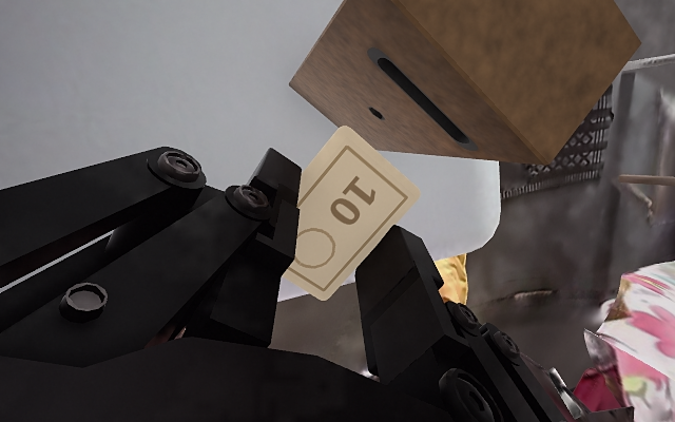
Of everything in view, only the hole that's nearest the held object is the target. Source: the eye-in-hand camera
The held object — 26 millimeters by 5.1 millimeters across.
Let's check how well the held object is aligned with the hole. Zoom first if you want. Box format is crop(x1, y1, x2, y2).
crop(200, 0, 570, 370)
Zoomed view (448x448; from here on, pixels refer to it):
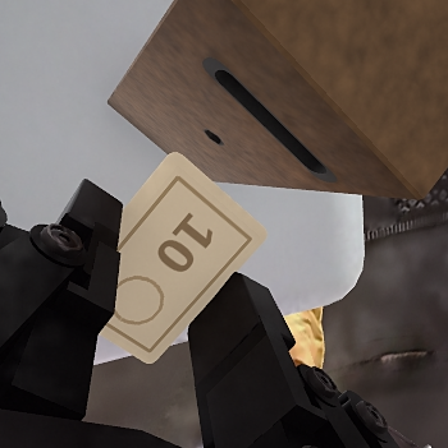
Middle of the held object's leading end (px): [224, 192]
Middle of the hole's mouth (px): [272, 125]
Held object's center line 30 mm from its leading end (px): [126, 306]
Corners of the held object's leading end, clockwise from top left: [172, 147], [177, 149], [273, 234], [264, 227]
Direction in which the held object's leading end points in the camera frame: [0.64, -0.75, -0.16]
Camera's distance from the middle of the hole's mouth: 7.6 cm
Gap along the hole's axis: 12.9 mm
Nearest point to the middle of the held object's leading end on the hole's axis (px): [227, 184]
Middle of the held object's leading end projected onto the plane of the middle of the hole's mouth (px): [265, 138]

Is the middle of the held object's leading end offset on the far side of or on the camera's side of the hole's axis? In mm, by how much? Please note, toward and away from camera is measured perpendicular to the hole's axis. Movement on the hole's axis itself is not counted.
Far side, 7.1 mm

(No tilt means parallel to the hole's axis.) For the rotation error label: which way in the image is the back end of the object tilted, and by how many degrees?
Left, 4°

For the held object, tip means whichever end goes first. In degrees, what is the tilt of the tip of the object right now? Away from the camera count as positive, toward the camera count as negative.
-8°

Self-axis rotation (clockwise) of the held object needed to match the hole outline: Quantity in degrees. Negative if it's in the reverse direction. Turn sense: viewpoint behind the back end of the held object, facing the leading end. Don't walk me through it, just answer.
-2
